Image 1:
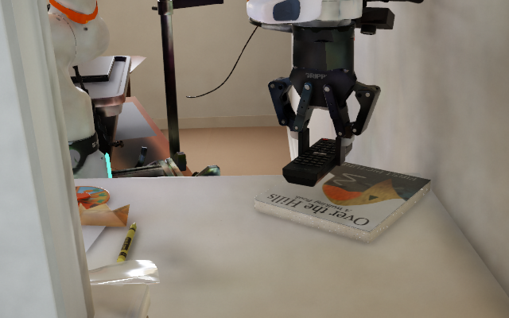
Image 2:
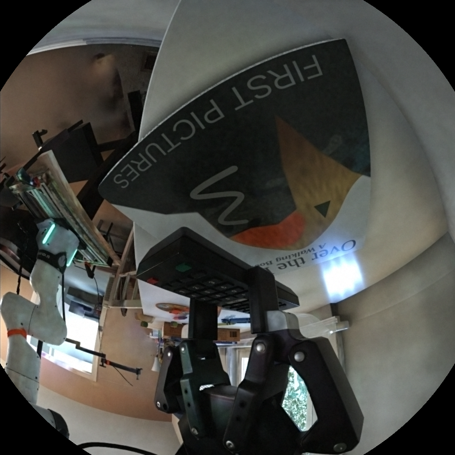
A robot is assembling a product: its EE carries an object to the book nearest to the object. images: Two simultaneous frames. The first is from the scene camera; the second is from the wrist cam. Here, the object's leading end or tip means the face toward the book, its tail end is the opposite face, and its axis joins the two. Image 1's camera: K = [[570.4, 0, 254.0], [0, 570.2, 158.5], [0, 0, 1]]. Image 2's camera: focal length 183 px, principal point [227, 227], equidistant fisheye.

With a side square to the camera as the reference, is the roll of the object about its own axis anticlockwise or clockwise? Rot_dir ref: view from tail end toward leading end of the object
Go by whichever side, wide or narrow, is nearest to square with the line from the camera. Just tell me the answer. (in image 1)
Clockwise
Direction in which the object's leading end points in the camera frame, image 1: [0.02, 0.94, 0.35]
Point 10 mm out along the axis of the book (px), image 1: [344, 181]
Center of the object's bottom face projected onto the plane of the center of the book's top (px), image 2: [235, 245]
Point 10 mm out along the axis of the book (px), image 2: [266, 236]
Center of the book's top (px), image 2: [265, 224]
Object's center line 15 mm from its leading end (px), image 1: [319, 157]
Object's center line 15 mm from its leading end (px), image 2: [237, 294]
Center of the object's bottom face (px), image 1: [319, 168]
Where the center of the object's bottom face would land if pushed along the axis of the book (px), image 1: [318, 186]
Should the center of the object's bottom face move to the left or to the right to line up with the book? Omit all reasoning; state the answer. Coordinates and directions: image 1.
Right
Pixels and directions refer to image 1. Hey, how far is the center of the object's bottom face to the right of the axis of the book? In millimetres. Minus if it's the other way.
-32.3
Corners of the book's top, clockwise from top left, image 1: [251, 198], [325, 157], [431, 179], [369, 231]
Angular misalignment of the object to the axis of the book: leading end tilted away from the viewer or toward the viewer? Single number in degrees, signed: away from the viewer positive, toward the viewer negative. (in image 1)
1
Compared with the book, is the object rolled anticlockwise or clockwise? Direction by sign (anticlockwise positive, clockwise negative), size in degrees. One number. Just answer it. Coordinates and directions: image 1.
9
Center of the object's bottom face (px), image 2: [236, 275]
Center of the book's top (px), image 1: [344, 188]
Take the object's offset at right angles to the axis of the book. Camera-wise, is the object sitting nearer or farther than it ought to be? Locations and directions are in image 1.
farther
